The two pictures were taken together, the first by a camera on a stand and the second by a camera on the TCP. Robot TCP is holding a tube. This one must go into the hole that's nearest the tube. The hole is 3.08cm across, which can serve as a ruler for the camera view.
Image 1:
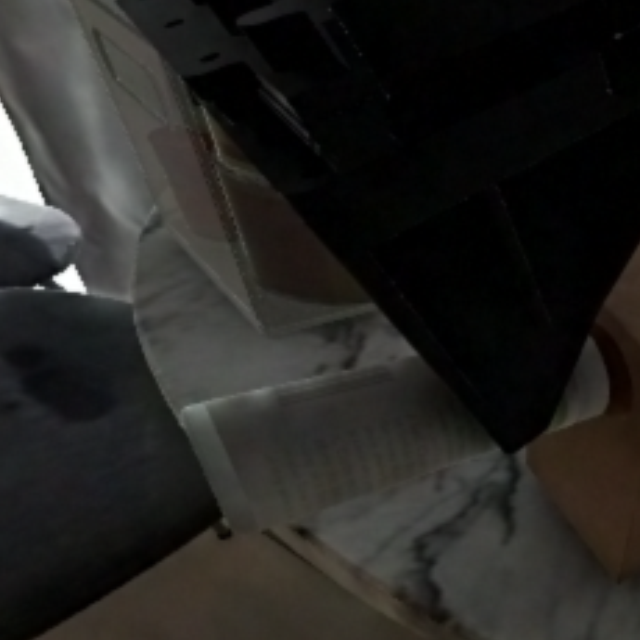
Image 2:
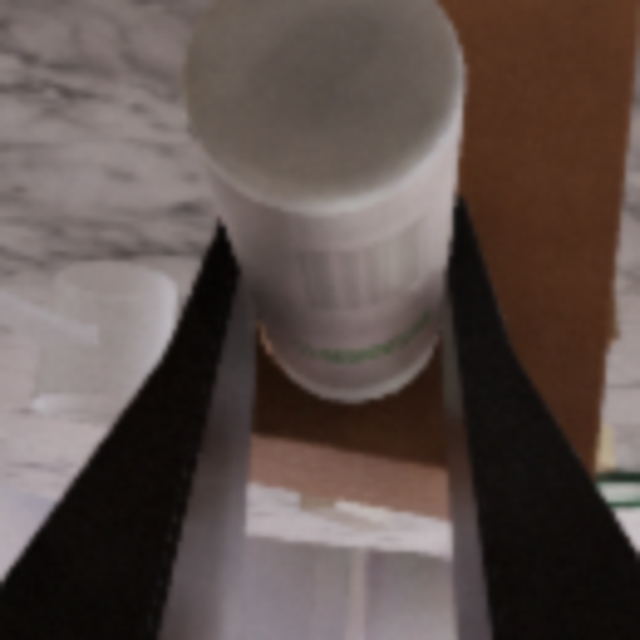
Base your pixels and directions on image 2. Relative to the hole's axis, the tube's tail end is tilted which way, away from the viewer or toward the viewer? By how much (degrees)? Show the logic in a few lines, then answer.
Leading end at x=353, y=311
50 mm back along its center line: x=338, y=187
If it were straight, that would be at x=330, y=178
The difference has a component of 10.4 px toward the viewer
At about 7.53 px/mm, that's 10.4 / 7.53 = 1.4 mm
Its tail end leans asin(1.4 / 50) = 2° that way, so its leading end points away from the viewer
So: 2° toward
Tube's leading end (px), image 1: x=582, y=369
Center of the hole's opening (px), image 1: x=602, y=371
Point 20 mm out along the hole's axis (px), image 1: x=538, y=392
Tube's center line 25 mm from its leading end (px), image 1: x=494, y=394
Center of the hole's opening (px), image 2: x=352, y=307
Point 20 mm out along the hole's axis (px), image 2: x=345, y=263
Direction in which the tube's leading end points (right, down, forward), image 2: [0.01, 0.49, 0.87]
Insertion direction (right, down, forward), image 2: [0.03, 0.51, 0.86]
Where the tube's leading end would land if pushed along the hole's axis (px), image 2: x=355, y=323
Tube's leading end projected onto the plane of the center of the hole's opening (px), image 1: x=601, y=362
